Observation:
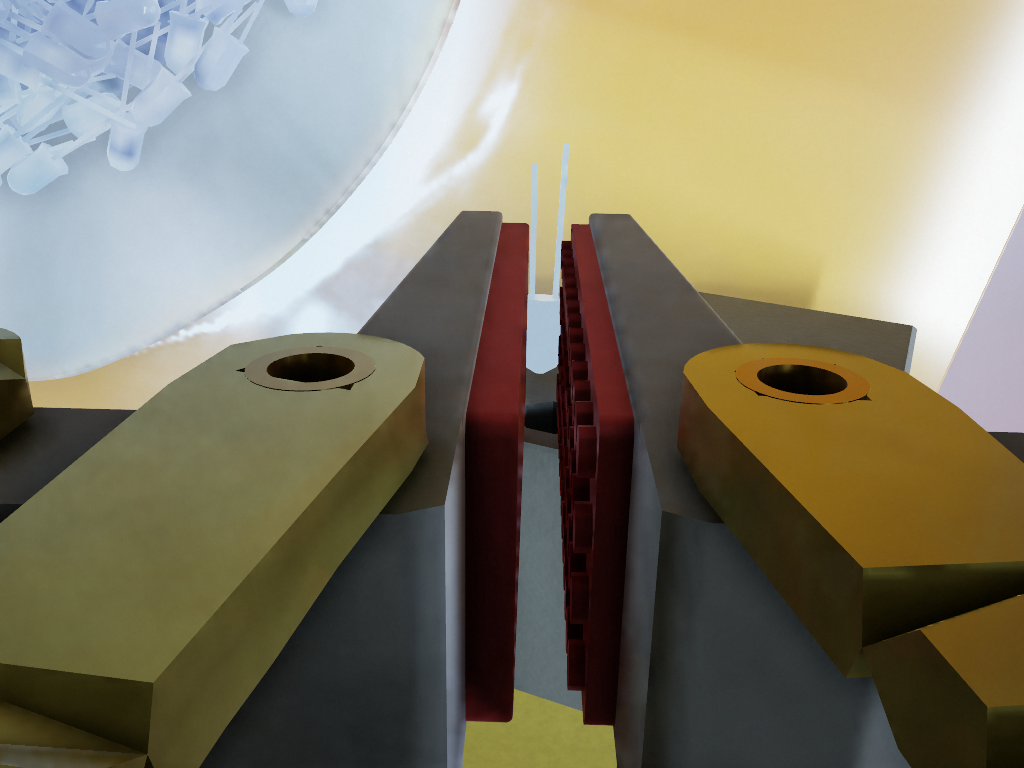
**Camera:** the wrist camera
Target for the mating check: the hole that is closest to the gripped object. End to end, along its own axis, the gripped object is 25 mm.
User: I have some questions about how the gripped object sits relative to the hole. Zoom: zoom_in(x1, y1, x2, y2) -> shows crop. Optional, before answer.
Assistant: zoom_in(250, 120, 790, 660)
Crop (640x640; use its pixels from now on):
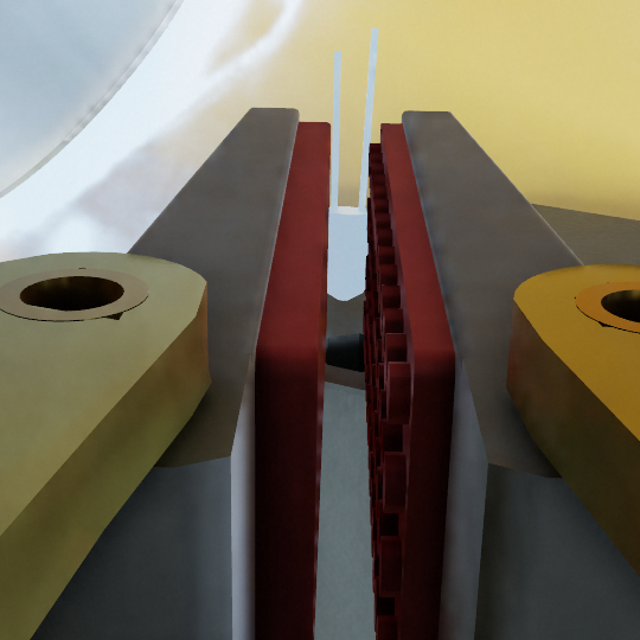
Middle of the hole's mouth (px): [360, 352]
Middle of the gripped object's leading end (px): [343, 299]
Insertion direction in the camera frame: [-0.03, 0.92, 0.40]
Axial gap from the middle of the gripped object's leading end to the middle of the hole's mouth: 8 mm
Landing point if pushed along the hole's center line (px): [339, 378]
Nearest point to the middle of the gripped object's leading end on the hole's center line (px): [364, 276]
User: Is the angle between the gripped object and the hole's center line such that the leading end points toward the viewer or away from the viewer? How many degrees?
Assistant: Toward, 11°
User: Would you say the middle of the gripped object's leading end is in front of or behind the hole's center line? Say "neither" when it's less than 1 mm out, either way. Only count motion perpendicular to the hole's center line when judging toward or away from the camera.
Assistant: In front
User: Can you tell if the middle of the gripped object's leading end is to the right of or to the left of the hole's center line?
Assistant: Left
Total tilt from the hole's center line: 11°
